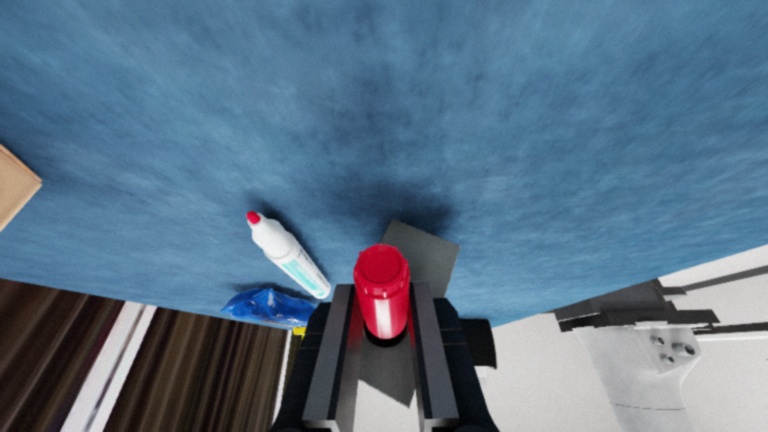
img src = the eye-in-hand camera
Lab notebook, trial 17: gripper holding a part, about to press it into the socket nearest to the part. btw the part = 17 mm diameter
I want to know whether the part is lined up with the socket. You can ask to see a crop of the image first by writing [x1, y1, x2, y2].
[320, 240, 460, 380]
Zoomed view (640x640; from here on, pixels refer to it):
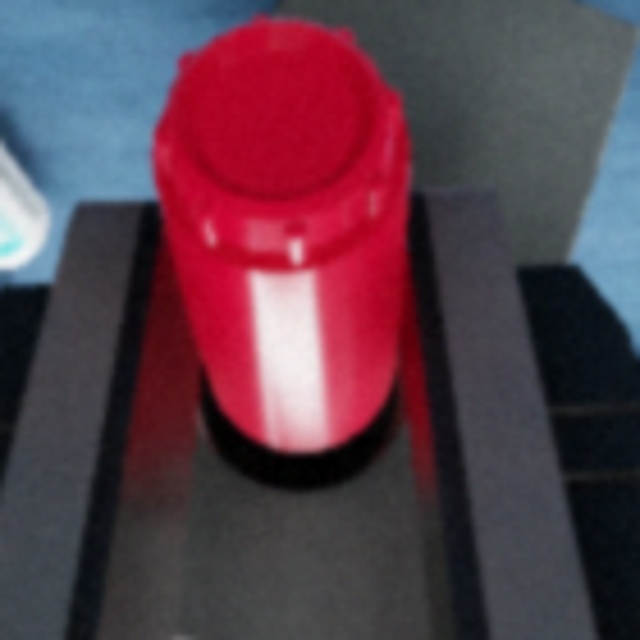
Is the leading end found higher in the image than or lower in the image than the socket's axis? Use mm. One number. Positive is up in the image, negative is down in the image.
0.4
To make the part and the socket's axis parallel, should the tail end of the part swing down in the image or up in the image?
down
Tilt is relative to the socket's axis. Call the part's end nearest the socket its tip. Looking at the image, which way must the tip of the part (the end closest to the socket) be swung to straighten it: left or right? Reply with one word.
left
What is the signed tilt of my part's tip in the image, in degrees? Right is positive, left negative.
3°
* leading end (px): (301, 349)
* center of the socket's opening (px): (300, 358)
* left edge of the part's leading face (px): (206, 351)
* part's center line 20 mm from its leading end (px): (292, 263)
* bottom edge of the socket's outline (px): (300, 492)
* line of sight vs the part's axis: 18°
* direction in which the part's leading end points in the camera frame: [0.04, 0.65, 0.76]
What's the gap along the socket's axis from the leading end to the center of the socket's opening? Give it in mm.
Hard to tell from nearly end-on: probably 0 to 12 mm. A side view would settle it.
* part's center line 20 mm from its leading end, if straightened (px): (305, 313)
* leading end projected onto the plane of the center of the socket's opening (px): (300, 353)
